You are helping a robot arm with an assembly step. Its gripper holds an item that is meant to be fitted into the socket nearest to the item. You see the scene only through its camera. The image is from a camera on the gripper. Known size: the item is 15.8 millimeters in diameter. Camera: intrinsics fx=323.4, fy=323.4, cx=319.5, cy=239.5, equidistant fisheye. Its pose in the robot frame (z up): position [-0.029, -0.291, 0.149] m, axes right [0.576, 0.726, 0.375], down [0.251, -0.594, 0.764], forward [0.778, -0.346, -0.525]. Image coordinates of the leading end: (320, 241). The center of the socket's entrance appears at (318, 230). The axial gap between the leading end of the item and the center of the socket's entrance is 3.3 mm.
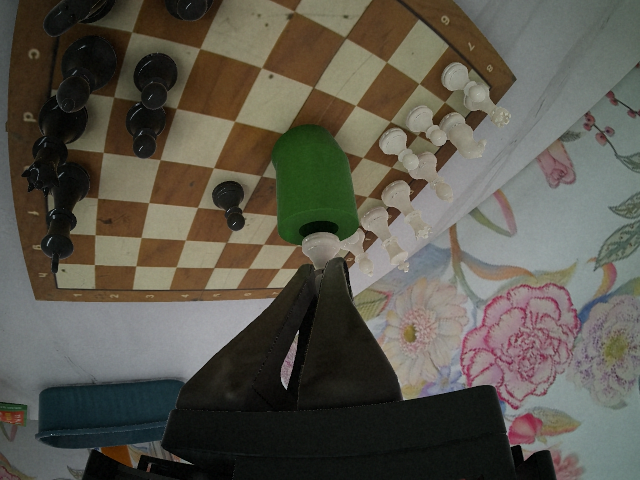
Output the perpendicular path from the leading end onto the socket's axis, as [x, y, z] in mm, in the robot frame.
[-3.7, 2.0, 0.5]
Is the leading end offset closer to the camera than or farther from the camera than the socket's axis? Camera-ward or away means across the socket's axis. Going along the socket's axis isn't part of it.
Farther
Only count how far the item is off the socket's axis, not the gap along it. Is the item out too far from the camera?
Yes
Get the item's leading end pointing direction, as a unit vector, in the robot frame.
[0.13, 0.29, -0.95]
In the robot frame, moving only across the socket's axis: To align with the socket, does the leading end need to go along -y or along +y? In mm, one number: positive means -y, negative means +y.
-2
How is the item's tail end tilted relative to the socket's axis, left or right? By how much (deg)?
1 degree left
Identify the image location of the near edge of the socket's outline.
(317, 220)
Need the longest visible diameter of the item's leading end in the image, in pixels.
38
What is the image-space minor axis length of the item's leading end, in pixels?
19
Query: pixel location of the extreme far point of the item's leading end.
(321, 250)
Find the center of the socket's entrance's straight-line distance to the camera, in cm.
13.3 cm
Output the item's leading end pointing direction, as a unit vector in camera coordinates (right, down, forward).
[-0.07, -0.86, 0.50]
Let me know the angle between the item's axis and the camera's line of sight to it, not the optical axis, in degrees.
60
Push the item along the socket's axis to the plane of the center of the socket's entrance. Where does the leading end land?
(319, 234)
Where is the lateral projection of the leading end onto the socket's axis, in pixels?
(319, 237)
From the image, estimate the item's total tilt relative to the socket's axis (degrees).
6
